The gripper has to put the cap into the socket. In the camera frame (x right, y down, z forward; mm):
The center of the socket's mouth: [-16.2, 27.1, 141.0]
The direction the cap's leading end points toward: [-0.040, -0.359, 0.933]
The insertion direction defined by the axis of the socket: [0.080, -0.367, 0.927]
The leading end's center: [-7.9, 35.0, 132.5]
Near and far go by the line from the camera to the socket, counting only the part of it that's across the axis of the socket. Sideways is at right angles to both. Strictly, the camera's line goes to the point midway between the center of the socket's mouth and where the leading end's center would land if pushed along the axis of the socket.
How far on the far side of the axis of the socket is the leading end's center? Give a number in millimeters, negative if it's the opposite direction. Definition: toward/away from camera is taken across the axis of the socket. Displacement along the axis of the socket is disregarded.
2
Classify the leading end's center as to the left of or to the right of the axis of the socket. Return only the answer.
right
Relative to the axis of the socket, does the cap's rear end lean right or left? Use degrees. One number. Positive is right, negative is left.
6
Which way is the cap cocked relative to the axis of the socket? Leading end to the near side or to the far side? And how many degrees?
far side, 2°
